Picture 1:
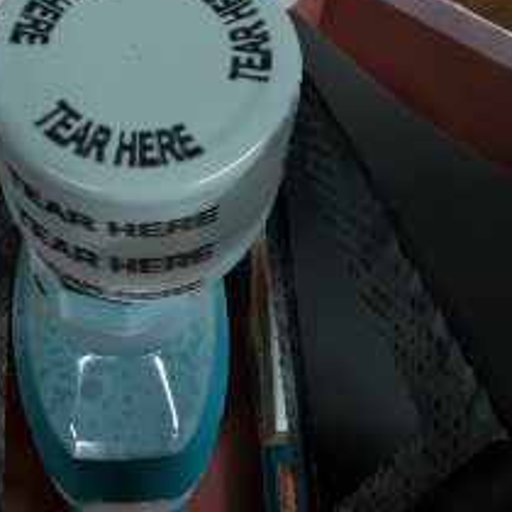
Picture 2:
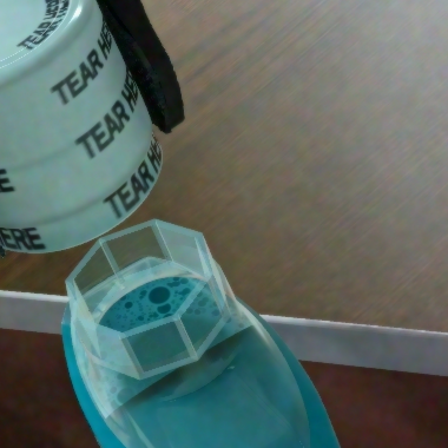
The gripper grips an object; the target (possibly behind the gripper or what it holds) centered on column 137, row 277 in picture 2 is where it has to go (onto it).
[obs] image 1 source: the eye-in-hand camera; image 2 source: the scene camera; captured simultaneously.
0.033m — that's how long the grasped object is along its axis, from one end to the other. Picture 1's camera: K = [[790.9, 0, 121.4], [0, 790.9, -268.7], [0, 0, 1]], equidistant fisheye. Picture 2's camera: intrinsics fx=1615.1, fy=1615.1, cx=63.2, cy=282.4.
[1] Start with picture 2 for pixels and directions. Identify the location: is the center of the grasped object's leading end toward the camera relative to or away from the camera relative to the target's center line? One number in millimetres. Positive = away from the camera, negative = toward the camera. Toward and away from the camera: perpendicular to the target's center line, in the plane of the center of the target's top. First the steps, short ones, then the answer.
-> Picture 2: lower end at (71, 189), target at (137, 277)
Picture 1: lower end at (140, 188), target at (117, 236)
Let g be the gap along the axis, d the offset away from picture 2's camera, and s the offset to the right in picture 2
s ≈ -3.5 mm
In picture 2 it looks 17.2 mm out along the axis: 0.72 g + 0.69 d + 0.01 s = 17.2
In picture 1 it looks 6.2 mm out along the axis: 0.44 g - 0.89 d + 0.13 s = 6.2
Solving: g = 21.1 mm, d = 3.0 mm
Answer: 3.0
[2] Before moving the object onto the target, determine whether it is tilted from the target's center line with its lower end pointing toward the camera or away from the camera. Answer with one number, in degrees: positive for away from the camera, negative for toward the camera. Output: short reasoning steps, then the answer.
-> Lower end at (71, 189)
20 mm back along its center line: (24, 91)
If it were straight, that would be at (27, 98)
The difference has a component of 7.9 px away from the camera
At about 3.91 px/mm, that's 7.9 / 3.91 = 2.0 mm
Its top leans asin(2.0 / 20) = 6° that way, so its lower end points toward the camera
Answer: -6
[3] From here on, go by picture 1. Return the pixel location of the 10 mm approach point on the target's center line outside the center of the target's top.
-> (116, 206)
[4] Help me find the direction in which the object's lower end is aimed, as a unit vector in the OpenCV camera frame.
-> [0.02, 0.84, 0.55]
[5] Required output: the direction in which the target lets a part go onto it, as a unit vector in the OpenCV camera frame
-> [0.01, 0.89, 0.46]
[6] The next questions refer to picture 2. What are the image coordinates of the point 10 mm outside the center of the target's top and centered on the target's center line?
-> (118, 237)
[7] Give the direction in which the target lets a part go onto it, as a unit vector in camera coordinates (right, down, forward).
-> [0.34, 0.65, 0.68]
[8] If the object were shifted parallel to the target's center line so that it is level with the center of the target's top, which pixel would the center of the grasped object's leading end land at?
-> (113, 275)
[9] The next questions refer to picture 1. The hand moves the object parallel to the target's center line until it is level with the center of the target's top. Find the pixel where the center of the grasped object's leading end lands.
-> (139, 254)
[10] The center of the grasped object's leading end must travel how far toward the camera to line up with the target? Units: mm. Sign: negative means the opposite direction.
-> -3.2
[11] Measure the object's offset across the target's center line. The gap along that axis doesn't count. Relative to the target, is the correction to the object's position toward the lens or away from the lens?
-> Away from the lens
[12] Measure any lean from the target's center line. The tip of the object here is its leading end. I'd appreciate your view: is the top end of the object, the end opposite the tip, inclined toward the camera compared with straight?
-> Yes
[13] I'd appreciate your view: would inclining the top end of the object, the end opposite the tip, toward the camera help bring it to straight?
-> No
